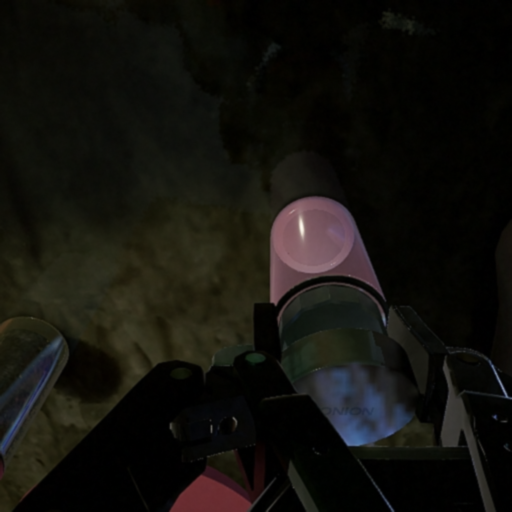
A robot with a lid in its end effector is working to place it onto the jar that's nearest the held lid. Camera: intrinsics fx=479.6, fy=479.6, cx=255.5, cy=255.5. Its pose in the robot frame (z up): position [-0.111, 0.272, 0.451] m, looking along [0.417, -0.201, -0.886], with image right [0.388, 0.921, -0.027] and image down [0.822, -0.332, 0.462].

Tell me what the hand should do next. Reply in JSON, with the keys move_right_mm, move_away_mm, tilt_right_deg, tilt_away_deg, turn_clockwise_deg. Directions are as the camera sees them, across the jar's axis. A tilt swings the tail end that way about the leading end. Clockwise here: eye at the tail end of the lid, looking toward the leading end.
{"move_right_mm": 0.0, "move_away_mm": -0.2, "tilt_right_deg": 0, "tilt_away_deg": -12, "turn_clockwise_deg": 0}
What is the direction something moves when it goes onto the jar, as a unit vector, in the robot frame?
[0.00, 0.00, -1.00]
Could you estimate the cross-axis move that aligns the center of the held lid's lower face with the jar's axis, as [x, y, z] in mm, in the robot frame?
[-0.1, 0.1, 0.0]
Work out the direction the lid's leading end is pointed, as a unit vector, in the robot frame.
[-0.20, 0.03, -0.98]
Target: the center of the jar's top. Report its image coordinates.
x=333, y=346
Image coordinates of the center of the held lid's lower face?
x=339, y=374
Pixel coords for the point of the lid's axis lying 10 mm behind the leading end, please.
x=344, y=402
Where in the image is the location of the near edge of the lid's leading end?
x=330, y=328
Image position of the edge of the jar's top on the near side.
x=325, y=300
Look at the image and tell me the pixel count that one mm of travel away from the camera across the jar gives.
2.4
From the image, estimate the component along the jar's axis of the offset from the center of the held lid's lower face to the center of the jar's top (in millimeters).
14.0
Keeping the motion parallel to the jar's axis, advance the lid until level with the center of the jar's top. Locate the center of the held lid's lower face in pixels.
x=333, y=346
